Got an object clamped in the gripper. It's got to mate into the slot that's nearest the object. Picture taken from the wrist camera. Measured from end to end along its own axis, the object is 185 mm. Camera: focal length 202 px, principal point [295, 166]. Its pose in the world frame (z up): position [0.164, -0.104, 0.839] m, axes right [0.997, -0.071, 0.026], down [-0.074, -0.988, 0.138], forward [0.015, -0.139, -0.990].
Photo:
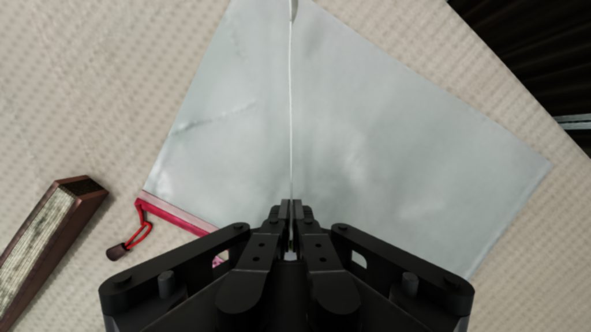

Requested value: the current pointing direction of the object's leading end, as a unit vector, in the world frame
[-0.08, -1.00, -0.02]
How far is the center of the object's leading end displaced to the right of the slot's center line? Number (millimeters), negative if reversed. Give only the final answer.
-0.7
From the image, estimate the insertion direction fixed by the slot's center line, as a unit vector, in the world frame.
[-0.33, -0.94, 0.00]
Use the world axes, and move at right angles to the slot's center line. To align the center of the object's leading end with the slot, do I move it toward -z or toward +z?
-z
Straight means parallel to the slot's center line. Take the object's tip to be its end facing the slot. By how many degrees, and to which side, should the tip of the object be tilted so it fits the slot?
14° to the left
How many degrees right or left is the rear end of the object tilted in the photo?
14° left.
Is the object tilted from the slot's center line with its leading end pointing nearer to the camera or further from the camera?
Further
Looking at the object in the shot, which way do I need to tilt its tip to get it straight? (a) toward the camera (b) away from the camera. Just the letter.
a
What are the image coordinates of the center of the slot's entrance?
[290, 243]
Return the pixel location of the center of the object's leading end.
[290, 239]
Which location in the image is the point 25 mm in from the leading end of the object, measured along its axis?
[290, 209]
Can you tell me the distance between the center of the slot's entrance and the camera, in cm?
17.5 cm
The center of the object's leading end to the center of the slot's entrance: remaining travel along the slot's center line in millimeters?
5.0 mm
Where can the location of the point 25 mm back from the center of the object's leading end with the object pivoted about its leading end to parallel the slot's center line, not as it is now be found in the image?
[299, 210]
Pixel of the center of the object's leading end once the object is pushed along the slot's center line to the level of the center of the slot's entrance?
[289, 245]
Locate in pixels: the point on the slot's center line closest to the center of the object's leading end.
[292, 238]
